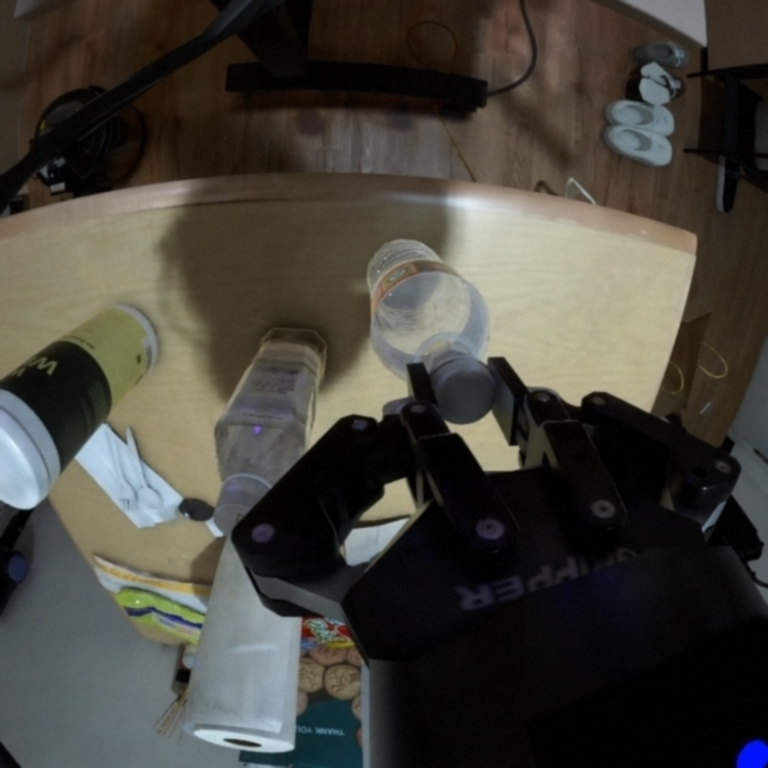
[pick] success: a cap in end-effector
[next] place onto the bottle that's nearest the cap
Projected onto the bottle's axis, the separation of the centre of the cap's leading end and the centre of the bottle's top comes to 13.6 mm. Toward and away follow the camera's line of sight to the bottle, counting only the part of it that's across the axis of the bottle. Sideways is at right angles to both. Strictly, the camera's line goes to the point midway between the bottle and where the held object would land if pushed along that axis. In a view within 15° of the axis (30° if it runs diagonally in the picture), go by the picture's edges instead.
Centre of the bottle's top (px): (451, 371)
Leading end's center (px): (458, 386)
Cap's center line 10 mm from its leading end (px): (463, 397)
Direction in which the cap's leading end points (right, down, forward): [-0.02, -0.41, 0.91]
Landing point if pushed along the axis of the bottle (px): (452, 372)
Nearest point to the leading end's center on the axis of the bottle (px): (458, 385)

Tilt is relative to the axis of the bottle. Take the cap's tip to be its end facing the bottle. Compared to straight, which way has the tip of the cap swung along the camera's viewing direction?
Away from the camera
